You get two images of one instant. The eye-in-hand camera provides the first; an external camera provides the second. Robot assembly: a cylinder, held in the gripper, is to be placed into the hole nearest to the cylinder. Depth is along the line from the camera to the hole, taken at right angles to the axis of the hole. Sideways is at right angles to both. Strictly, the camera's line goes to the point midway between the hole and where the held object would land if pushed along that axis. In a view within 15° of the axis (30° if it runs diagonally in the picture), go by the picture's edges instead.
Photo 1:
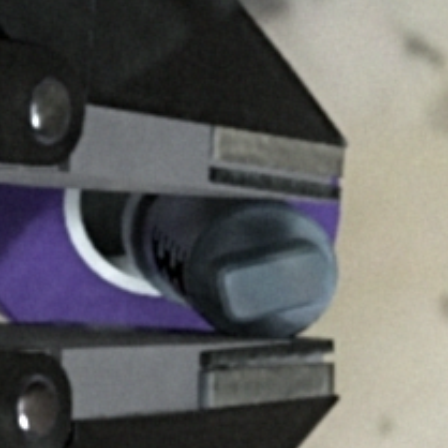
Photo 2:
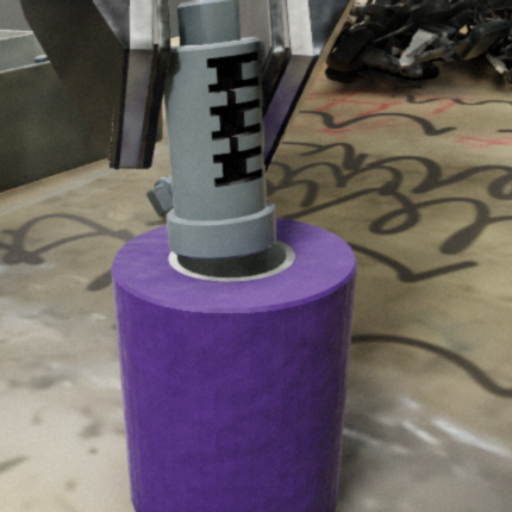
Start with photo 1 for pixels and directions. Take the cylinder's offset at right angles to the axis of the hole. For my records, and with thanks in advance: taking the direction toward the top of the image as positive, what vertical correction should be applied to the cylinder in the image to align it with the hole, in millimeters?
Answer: +1 mm
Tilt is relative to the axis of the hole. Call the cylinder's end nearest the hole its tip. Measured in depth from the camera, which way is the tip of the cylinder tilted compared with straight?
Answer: Away from the camera
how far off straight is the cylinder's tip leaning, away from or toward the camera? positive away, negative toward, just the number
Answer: +5°
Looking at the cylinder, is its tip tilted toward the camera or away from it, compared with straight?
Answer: away
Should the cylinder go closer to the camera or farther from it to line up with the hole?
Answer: Closer
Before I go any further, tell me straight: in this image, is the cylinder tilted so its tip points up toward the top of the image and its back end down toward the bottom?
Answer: Yes
